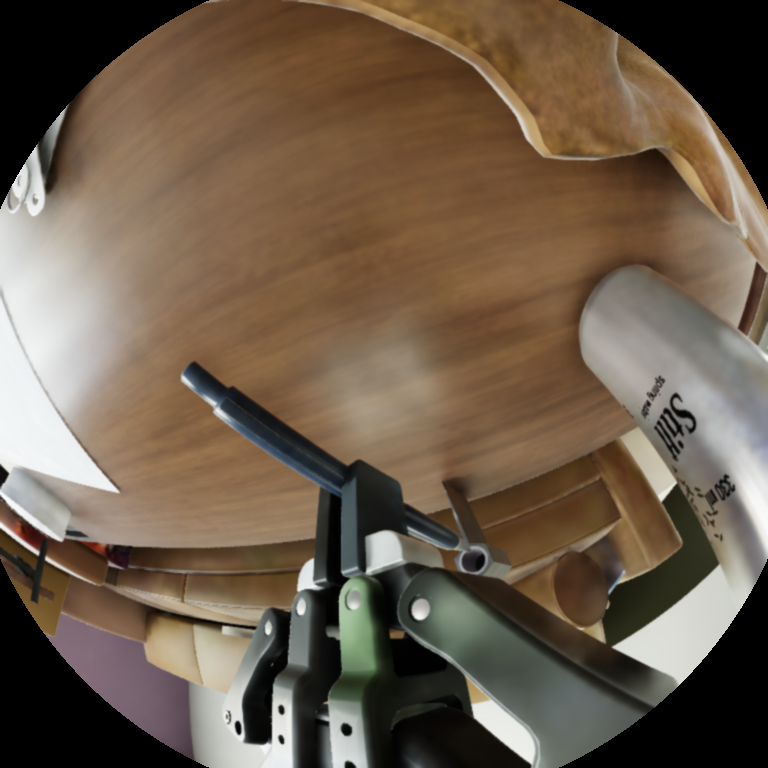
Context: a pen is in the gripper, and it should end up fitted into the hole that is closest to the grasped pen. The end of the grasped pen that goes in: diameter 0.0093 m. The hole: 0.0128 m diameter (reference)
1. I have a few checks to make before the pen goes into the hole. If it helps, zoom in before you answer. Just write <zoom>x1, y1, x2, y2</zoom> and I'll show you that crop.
<zoom>410, 510, 510, 610</zoom>
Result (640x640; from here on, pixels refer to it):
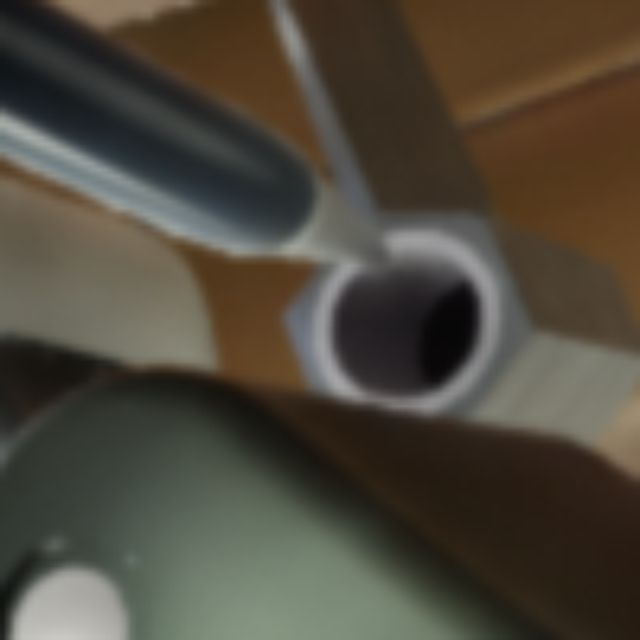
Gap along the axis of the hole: 6.0 mm
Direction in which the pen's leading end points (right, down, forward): [0.69, 0.61, 0.40]

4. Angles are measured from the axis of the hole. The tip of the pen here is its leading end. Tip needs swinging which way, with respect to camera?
Away from the camera.
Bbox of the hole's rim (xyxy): [329, 247, 481, 400]
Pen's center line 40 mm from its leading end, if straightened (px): [144, 170]

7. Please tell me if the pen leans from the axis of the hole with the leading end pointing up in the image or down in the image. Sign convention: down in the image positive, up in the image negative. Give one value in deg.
+3.7

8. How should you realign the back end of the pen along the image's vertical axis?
Tilt it down
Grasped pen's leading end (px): [385, 255]
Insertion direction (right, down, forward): [0.59, 0.57, 0.57]
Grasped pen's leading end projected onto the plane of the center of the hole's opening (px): [411, 263]
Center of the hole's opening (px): [404, 323]

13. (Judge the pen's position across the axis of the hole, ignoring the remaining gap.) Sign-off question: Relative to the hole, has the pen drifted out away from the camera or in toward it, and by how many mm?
Out away from the camera, 1.3 mm

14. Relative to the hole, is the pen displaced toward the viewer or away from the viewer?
Away from the viewer
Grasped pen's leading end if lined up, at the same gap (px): [377, 316]
